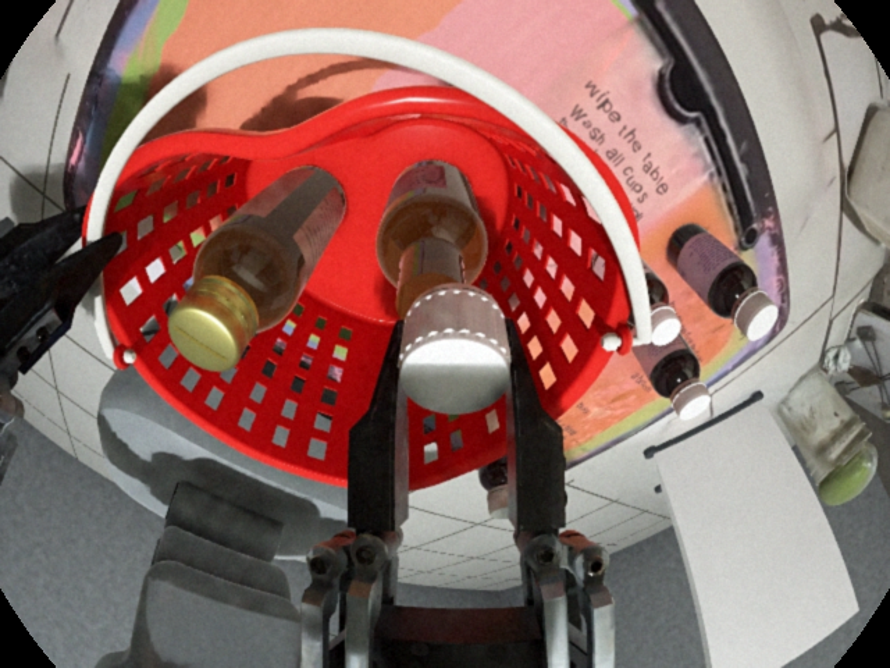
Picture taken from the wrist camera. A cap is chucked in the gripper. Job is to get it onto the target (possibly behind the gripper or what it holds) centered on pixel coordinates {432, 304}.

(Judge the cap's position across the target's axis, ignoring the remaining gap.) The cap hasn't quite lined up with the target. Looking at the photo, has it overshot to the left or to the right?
It has overshot to the right.
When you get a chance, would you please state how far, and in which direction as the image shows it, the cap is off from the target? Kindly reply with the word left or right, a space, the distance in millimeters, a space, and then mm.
right 7.2 mm
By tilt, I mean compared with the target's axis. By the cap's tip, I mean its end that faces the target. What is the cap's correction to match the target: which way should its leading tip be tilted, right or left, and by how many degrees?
Left, 3 degrees
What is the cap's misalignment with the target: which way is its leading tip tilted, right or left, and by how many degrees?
Right, 3 degrees
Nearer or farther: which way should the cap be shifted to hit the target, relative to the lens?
Nearer
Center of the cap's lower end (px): (455, 322)
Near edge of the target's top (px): (429, 272)
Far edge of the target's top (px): (434, 332)
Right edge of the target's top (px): (468, 302)
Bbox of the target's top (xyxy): [396, 273, 468, 332]
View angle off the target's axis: 35°
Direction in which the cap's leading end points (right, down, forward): [0.03, -0.64, 0.77]
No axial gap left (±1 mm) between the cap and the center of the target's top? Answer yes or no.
No
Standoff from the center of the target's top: 5.6 mm
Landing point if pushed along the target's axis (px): (454, 312)
